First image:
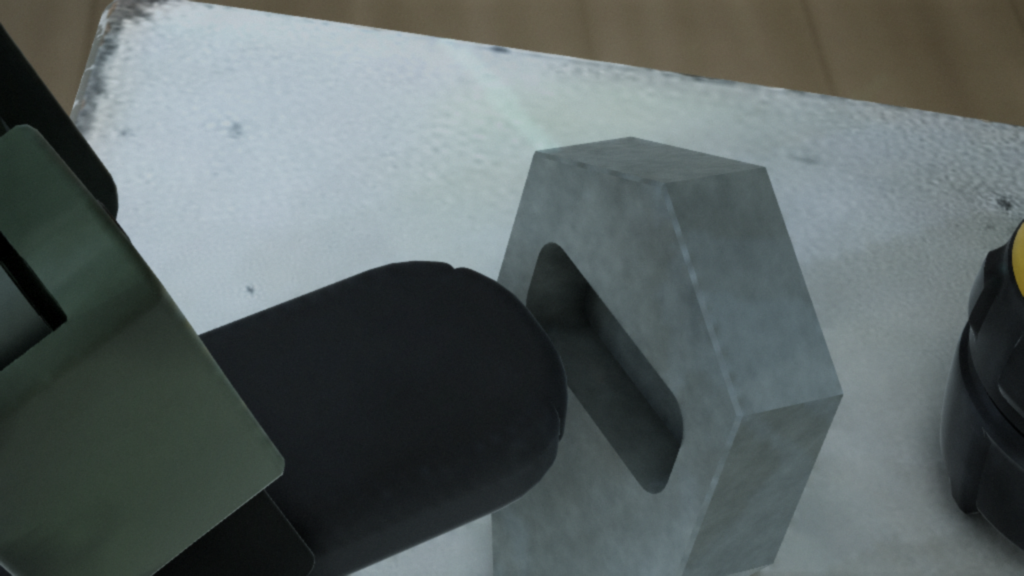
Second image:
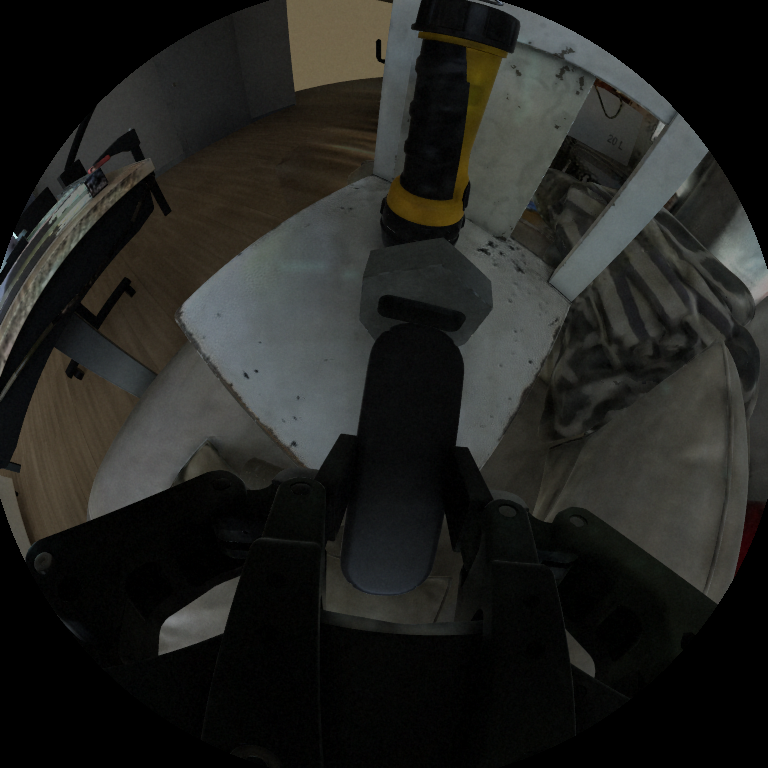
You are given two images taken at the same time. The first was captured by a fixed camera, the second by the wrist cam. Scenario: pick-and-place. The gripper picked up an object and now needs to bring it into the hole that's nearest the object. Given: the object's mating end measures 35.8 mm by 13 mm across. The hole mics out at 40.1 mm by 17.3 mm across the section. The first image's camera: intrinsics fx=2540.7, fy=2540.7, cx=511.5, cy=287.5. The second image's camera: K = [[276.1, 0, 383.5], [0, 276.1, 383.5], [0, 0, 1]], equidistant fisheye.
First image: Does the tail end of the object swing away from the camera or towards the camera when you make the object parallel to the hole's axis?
Towards

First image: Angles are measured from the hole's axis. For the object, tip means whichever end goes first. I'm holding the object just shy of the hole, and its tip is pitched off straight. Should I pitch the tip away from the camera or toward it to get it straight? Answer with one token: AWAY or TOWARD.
AWAY

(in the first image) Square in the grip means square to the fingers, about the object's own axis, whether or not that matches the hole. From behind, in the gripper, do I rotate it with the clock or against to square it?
against

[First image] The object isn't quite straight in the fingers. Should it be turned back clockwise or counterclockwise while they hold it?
It should be turned back counterclockwise, 10.2 degrees.
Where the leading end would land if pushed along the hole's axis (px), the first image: [610, 329]
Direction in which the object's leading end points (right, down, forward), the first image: [0.86, -0.34, 0.37]
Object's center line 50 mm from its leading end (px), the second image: [404, 450]
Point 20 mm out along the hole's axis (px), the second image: [416, 352]

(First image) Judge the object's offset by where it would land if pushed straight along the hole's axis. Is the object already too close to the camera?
Yes

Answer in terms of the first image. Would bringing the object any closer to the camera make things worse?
Yes

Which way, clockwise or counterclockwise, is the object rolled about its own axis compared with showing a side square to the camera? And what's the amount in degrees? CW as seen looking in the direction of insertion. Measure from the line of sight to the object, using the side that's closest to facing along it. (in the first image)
Counterclockwise, 34.9°
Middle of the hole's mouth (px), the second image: [421, 314]
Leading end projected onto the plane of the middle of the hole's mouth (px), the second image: [423, 305]
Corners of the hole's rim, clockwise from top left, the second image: [380, 292], [469, 314], [456, 333], [376, 315]

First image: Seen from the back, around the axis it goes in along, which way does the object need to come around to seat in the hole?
Counterclockwise

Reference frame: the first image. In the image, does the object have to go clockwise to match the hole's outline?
No.
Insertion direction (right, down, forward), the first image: [0.86, -0.15, 0.49]
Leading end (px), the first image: [539, 343]
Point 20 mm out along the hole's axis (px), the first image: [476, 390]

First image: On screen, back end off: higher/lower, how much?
Lower, 10.2°

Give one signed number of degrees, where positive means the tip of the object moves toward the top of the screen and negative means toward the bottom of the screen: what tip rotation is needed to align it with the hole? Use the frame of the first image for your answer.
-10.2
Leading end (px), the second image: [421, 327]

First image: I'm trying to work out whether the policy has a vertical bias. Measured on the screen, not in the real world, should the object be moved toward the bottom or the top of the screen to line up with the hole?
Bottom
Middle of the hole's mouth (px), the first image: [601, 365]
